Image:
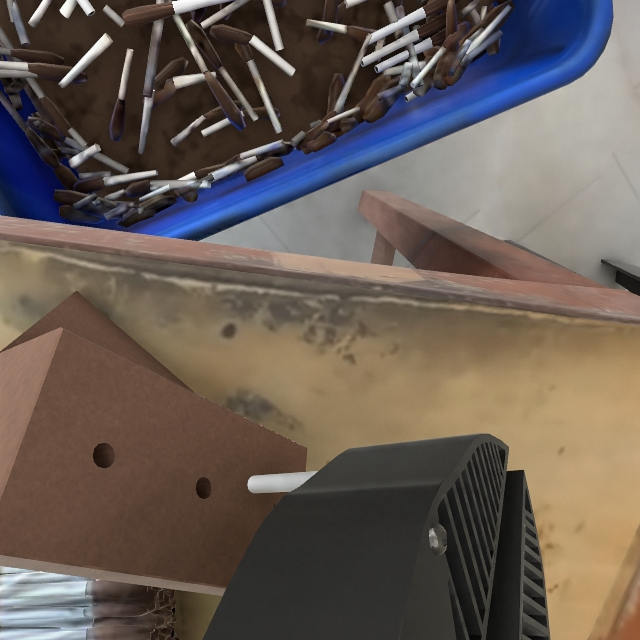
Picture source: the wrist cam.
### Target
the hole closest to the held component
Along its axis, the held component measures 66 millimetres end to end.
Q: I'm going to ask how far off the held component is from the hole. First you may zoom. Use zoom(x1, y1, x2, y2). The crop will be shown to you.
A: zoom(180, 410, 340, 570)
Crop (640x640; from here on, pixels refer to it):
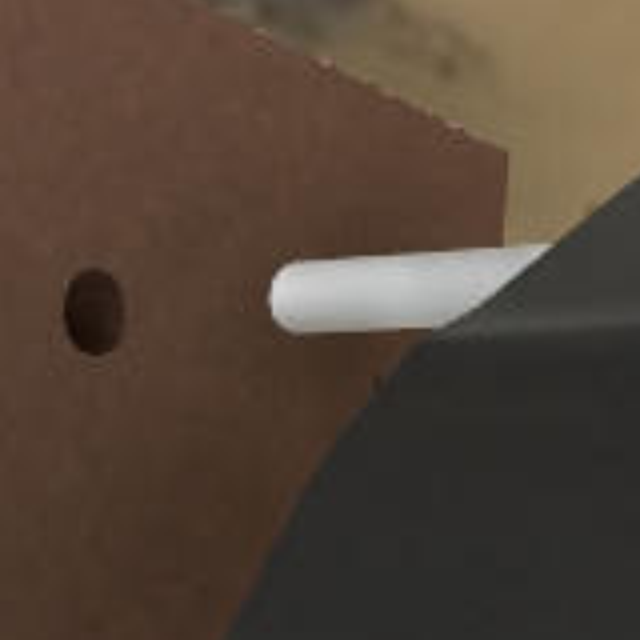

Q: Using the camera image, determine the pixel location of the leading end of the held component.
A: (292, 297)

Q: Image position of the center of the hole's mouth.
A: (95, 312)

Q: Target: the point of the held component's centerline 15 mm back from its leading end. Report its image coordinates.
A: (459, 287)

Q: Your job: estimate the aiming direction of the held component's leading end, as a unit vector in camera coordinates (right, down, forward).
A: [-0.80, 0.22, 0.56]

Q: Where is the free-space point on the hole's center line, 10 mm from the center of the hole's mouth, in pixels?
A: (196, 300)

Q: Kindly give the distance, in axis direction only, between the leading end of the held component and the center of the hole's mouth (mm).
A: 16 mm

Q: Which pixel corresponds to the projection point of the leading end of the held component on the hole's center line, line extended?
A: (263, 293)

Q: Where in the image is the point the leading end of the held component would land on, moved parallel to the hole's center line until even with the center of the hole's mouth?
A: (124, 316)

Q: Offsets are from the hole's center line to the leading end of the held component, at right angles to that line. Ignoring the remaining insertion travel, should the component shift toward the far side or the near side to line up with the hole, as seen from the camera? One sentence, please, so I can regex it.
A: It should shift toward the near side.

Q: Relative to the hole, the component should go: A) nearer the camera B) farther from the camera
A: A

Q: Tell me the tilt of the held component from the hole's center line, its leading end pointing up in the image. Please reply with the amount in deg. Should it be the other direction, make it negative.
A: 2

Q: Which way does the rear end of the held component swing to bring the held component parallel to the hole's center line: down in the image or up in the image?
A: Up

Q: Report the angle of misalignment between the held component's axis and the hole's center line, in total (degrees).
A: 3 degrees
